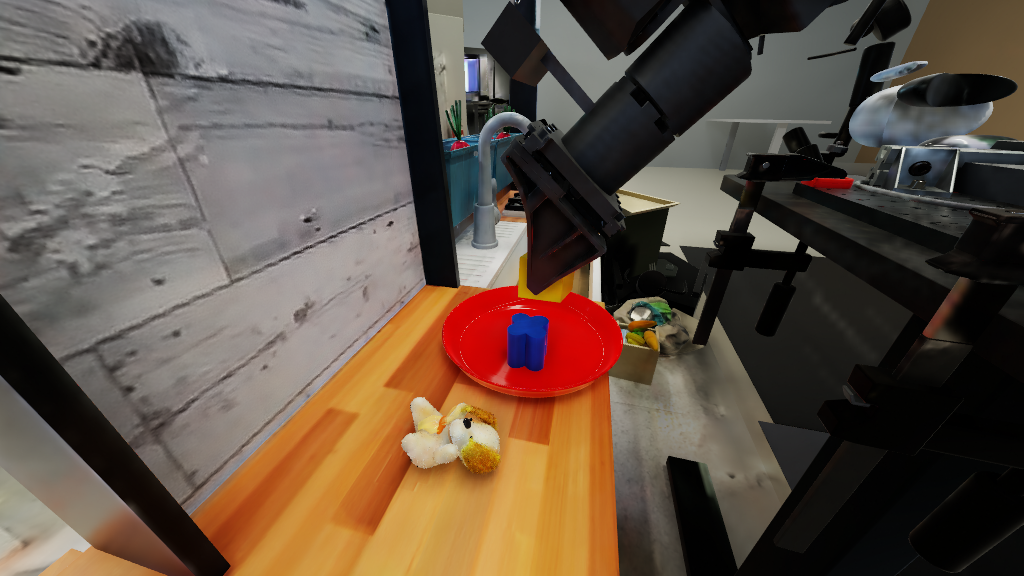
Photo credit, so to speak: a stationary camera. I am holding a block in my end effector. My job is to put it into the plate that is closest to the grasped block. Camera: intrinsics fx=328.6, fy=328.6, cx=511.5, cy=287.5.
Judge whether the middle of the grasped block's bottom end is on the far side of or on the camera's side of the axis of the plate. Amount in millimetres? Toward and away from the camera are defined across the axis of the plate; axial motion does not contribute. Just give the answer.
Camera's side, 11 mm

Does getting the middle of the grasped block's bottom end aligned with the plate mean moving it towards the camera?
No
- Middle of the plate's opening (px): (531, 325)
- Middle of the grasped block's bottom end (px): (545, 293)
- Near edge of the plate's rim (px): (526, 388)
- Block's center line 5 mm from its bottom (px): (546, 288)
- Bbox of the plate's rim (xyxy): [444, 285, 620, 388]
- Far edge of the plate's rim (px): (534, 285)
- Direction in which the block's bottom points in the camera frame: [-0.02, 0.88, 0.48]
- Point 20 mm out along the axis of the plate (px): (532, 308)
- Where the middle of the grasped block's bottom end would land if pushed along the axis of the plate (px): (543, 332)
